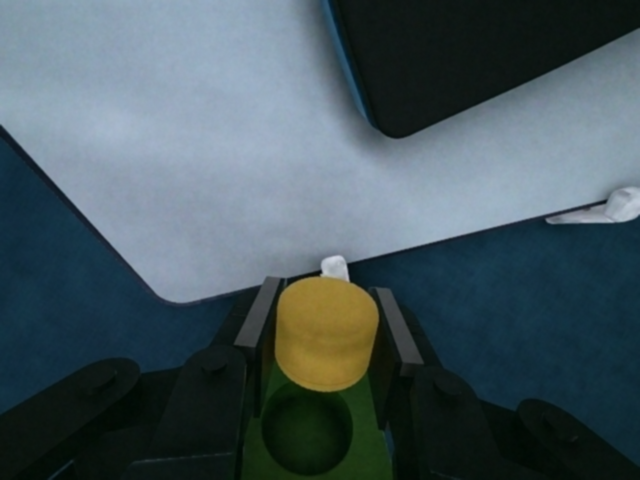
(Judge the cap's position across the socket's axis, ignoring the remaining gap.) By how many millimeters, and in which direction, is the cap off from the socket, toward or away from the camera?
3.4 mm away from the camera
